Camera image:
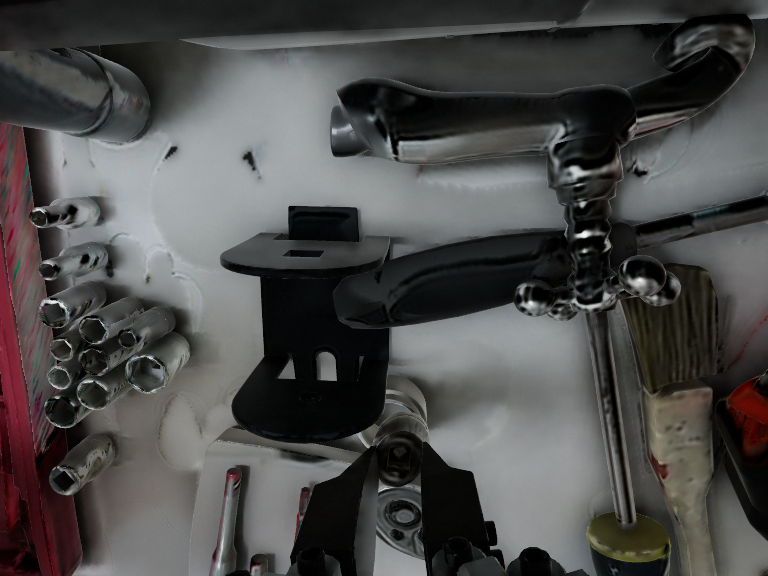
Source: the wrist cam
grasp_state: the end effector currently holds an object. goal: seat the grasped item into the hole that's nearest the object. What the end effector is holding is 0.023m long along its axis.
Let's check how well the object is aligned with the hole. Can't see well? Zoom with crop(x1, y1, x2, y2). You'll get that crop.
crop(350, 370, 500, 520)
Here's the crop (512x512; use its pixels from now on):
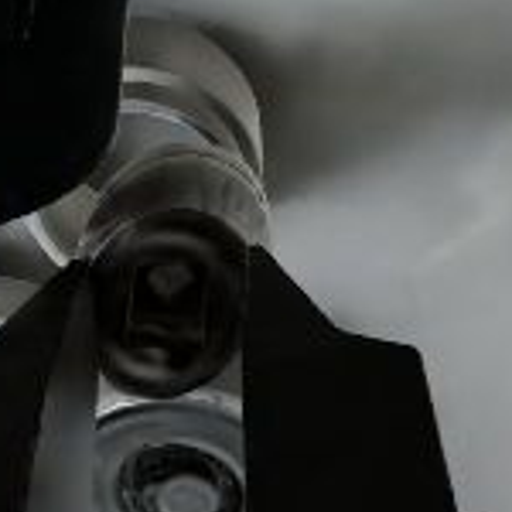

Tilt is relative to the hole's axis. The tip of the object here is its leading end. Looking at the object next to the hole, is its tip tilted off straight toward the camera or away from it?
Its tip is tilted off away from the camera.

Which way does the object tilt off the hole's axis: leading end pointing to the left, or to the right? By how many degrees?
right, 1 degree

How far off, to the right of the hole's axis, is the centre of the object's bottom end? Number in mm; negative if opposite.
4.5

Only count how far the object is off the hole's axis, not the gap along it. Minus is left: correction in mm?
-4.5 mm

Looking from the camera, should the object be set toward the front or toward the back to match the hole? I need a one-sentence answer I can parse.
It should be set toward the back.

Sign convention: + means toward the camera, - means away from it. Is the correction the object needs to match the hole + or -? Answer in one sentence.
The correction is -.

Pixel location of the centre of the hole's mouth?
(136, 198)

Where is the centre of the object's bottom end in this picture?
(177, 236)

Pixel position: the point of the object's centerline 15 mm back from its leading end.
(172, 290)

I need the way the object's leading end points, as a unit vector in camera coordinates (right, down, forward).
[0.06, -0.05, 1.00]

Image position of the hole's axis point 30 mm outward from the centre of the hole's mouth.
(121, 365)

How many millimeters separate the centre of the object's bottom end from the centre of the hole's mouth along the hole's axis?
10.6 mm

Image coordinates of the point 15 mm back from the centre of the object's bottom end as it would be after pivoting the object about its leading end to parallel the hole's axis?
(173, 320)

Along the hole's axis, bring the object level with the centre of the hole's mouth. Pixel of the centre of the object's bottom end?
(179, 183)

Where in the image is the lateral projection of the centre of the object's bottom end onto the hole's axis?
(131, 251)
